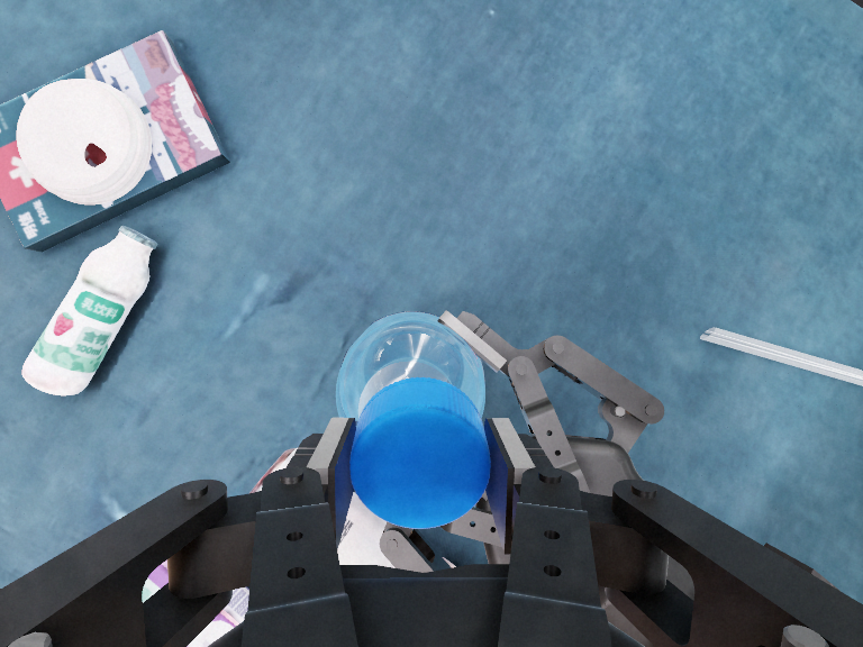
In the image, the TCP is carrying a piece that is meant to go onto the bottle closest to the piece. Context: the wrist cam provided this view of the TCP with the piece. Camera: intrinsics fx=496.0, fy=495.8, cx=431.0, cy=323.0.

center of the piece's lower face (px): [420, 435]
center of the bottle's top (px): [408, 411]
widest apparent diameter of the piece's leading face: 127 px
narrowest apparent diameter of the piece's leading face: 113 px
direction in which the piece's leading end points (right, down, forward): [-0.02, -0.29, 0.96]
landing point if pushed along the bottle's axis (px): [420, 431]
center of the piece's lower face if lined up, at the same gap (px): [408, 415]
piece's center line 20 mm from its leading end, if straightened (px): [420, 451]
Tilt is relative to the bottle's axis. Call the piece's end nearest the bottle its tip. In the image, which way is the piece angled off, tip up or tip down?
Tip up
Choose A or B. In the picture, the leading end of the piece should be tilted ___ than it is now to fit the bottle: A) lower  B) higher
A
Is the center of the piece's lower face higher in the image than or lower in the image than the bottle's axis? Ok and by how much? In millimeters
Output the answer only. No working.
lower, 6.5 mm
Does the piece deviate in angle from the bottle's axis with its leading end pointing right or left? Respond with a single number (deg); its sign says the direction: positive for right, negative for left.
0
